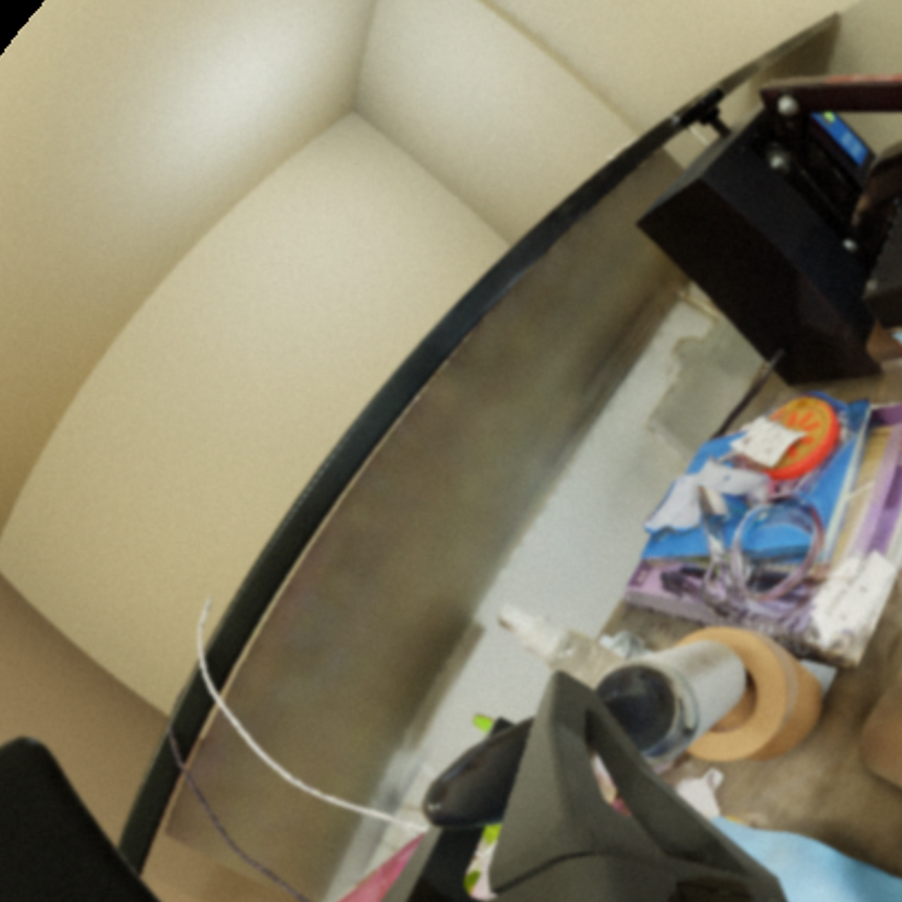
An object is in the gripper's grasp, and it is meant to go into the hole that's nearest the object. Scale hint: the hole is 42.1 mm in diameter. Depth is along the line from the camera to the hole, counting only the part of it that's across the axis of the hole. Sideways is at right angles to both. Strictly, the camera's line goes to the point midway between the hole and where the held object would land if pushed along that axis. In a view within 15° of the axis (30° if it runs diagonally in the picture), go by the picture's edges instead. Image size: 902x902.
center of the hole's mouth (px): (718, 695)
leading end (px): (707, 678)
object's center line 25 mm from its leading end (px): (695, 685)
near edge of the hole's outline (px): (755, 684)
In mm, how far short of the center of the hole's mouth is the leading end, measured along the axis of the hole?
Unclear at this size: about 0 to 14 mm. A closer look would settle it.
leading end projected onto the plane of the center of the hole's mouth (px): (711, 677)
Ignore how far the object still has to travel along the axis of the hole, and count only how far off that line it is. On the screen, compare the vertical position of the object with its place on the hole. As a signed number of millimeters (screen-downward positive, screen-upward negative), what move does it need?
+10 mm
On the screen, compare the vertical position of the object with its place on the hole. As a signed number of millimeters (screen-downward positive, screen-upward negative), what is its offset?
-10 mm
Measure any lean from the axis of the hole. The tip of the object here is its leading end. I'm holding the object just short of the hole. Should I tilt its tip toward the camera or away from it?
Toward the camera.
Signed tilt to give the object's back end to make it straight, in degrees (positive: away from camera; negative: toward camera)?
+2°
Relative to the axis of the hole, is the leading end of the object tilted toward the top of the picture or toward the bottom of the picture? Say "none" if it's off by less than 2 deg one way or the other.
up
